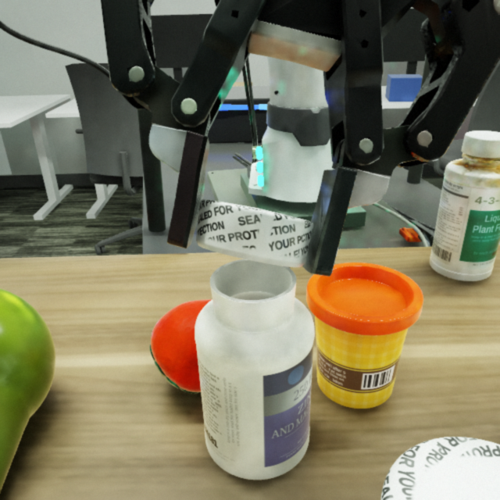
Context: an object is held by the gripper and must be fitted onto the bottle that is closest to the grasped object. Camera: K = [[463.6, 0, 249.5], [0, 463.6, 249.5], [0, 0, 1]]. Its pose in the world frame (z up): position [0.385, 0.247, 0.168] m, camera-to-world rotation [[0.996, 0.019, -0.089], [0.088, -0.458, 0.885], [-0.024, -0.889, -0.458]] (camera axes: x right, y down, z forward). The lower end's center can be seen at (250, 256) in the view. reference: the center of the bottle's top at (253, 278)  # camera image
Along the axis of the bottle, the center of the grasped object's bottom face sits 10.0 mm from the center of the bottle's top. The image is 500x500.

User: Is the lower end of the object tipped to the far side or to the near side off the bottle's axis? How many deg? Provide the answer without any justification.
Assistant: near side, 23 degrees

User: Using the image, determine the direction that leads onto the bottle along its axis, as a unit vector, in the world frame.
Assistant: [0.00, 0.00, -1.00]

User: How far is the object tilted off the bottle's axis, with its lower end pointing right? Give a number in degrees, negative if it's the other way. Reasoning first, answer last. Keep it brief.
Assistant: Lower end at (250, 256)
10 mm back along its center line: (255, 228)
If it were straight, that would be at (249, 230)
The difference has a component of 6.2 px right
At about 2.89 px/mm, that's 6.2 / 2.89 = 2.1 mm
Its top leans asin(2.1 / 10) = 12° that way, so its lower end points left
Final answer: -12

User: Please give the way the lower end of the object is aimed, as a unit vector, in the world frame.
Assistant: [-0.17, -0.40, -0.90]

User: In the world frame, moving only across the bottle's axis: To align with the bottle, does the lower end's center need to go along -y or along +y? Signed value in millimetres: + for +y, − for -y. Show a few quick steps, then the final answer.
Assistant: Move right ≈ 0.8 mm, along [1.00, 0.10, 0.00]
Move to the far side ≈ 1.8 mm, along [-0.10, 1.00, 0.00]
y: 0.8 × 0.1 + 1.8 × 1.0 = 1.9 mm
Final answer: 1.9

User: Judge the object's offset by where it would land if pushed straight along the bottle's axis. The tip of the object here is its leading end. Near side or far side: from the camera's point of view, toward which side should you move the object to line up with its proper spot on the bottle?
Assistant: Far side

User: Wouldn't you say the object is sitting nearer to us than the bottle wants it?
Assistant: Yes

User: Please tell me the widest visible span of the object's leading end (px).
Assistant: 109 px

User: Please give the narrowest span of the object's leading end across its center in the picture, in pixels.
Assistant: 9 px

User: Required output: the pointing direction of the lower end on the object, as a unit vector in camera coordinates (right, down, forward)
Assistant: [-0.19, 0.98, 0.07]

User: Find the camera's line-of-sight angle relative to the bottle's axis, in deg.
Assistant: 59 degrees

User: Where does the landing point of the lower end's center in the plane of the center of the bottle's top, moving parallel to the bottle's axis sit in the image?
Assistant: (250, 280)

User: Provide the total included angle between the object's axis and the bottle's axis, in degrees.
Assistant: 26 degrees
